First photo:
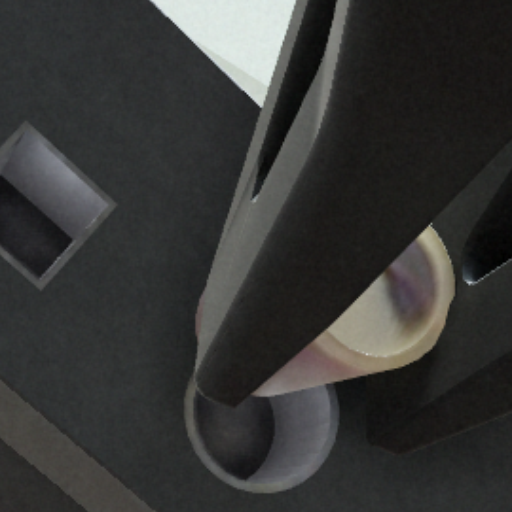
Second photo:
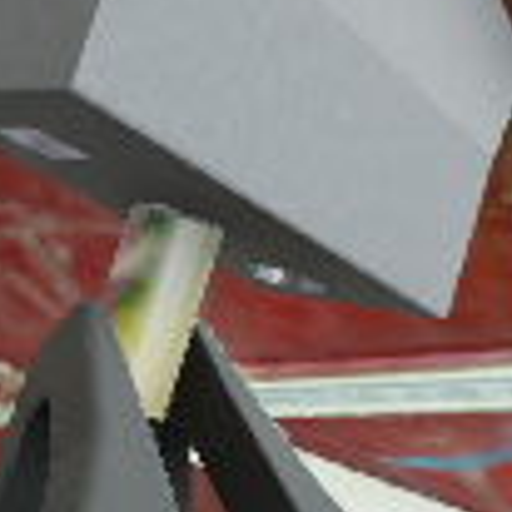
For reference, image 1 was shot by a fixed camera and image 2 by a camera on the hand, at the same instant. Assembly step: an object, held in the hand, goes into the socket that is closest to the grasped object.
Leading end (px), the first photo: (261, 327)
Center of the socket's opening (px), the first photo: (263, 411)
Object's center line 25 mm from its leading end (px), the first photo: (367, 287)
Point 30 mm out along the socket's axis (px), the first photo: (394, 377)
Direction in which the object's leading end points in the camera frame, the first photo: [-0.36, 0.03, 0.93]
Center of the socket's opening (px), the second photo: (177, 219)
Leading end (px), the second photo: (175, 223)
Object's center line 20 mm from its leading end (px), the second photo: (133, 358)
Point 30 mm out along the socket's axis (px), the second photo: (117, 412)
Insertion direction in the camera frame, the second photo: [0.30, -0.95, 0.08]
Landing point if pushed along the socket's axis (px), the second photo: (180, 208)
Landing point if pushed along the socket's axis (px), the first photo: (253, 330)
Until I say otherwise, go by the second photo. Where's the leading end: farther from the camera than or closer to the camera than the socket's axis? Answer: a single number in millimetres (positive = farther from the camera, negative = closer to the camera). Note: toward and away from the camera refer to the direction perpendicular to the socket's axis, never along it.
-7.8
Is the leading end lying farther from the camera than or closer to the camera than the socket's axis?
Closer
